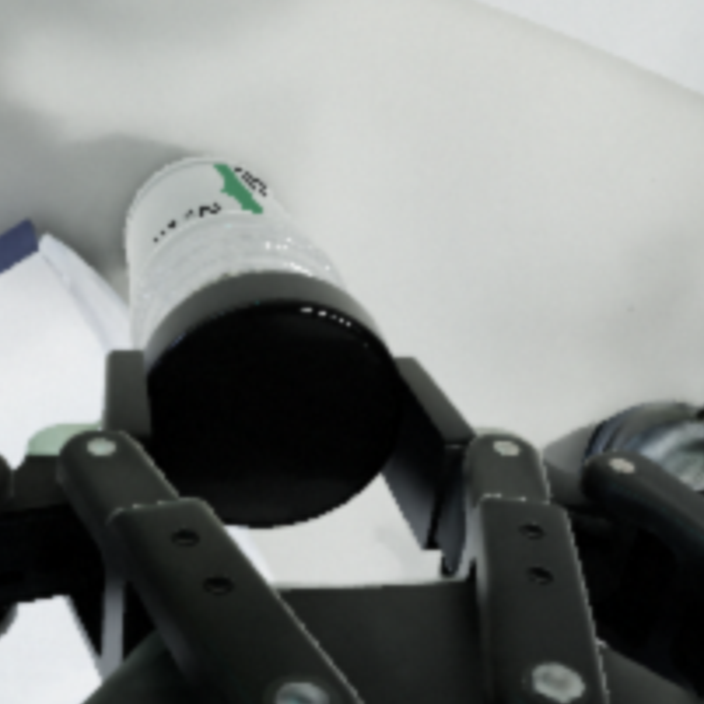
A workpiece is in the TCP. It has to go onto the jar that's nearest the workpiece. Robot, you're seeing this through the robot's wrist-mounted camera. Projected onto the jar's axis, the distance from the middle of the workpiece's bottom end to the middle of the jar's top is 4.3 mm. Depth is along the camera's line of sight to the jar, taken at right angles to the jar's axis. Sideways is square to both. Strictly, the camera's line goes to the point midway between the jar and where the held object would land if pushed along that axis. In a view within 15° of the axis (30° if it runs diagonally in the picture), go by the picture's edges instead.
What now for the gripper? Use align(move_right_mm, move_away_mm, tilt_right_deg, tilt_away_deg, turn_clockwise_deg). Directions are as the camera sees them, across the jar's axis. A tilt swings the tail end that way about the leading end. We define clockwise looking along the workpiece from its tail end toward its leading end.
align(0.2, -4.5, 4, -6, 0)

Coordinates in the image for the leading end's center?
(264, 388)

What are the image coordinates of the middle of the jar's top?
(254, 359)

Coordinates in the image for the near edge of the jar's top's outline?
(215, 261)

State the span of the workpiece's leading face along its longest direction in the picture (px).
257

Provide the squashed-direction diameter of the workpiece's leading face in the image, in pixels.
218

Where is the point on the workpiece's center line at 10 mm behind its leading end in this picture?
(270, 417)

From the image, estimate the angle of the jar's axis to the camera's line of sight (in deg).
24

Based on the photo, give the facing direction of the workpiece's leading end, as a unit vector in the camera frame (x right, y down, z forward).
[0.02, -0.49, 0.87]

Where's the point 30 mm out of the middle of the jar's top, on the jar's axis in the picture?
(281, 429)

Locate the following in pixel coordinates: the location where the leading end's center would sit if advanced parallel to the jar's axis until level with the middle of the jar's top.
(261, 379)

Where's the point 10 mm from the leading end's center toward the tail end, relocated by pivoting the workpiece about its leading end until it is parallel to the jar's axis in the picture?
(273, 411)
